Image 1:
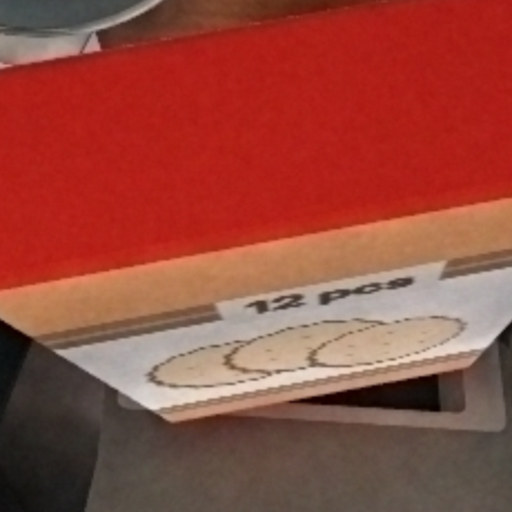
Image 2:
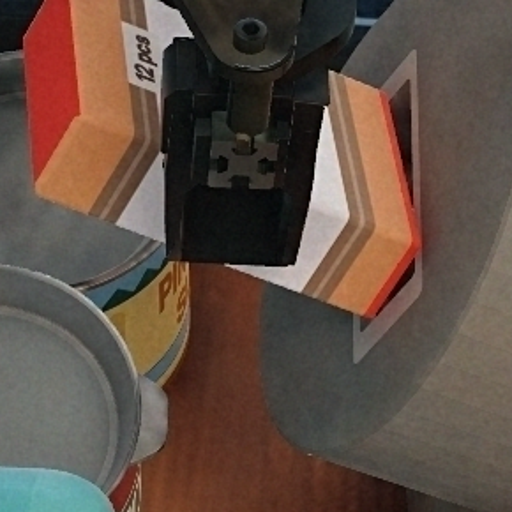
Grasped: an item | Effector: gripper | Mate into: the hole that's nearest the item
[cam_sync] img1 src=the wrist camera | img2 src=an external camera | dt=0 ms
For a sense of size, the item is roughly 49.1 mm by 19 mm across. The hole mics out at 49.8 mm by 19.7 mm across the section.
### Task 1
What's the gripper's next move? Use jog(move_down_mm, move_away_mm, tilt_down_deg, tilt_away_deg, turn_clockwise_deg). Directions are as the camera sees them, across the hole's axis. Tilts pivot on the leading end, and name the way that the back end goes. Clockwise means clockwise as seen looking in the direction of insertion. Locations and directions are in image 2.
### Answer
jog(-0.4, -0.2, 0, 0, 14)
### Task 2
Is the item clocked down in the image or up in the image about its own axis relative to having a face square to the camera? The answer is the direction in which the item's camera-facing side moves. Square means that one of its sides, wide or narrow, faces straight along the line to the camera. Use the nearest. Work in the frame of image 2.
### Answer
Down
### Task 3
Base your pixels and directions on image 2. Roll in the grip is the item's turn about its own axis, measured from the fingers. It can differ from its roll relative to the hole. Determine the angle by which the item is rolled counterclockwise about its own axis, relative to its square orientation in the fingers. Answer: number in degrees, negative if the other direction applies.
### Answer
8
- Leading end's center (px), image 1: (306, 337)
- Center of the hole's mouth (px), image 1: (307, 341)
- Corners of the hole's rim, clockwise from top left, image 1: (163, 275), (462, 289), (465, 413), (147, 394)
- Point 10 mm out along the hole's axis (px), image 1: (305, 325)
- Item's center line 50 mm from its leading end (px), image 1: (291, 224)
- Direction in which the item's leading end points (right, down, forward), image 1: [0.05, 0.39, 0.92]
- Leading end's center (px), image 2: (381, 204)
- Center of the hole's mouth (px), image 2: (385, 203)
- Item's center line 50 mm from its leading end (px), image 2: (150, 115)
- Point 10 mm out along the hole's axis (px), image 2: (340, 186)
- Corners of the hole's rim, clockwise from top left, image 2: (410, 76), (415, 278), (359, 334), (357, 133)
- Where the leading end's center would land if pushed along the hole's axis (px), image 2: (384, 205)
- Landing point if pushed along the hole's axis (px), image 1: (306, 338)
